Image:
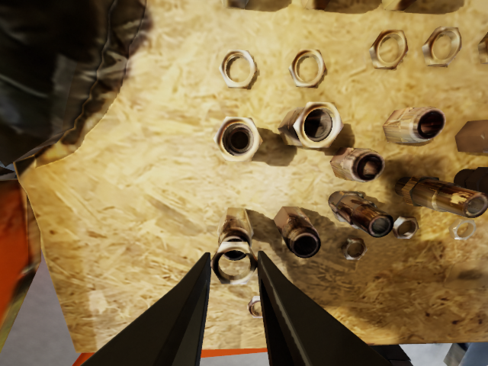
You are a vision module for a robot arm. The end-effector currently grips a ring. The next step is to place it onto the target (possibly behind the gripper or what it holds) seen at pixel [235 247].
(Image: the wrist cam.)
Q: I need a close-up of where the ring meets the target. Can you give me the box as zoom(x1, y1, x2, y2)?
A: zoom(180, 190, 280, 290)
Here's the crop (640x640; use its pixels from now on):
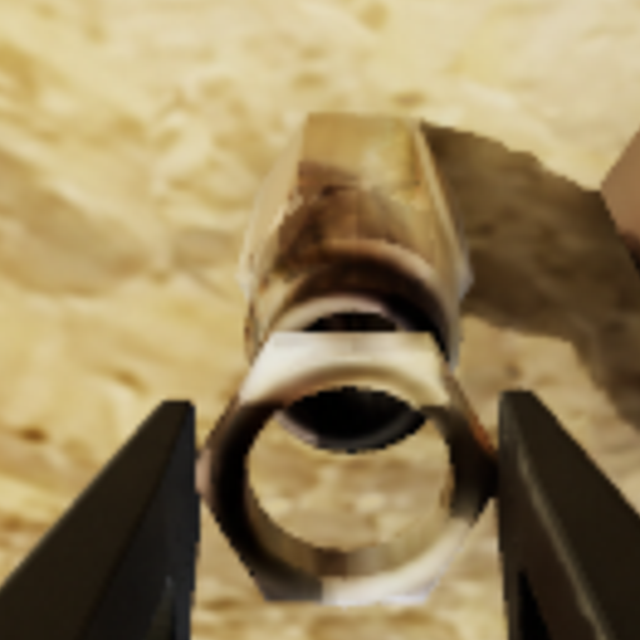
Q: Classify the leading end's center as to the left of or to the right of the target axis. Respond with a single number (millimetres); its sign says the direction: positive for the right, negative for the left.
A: -0.2
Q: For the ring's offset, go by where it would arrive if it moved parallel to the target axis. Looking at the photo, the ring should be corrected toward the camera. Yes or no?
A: No
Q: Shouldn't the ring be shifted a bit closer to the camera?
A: No
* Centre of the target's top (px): (352, 370)
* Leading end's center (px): (348, 458)
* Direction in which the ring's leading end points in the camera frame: [-0.05, -0.14, 0.99]
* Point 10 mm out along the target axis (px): (351, 429)
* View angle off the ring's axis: 32°
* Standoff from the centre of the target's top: 16.4 mm
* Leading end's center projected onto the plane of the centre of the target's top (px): (351, 357)
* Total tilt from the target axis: 5°
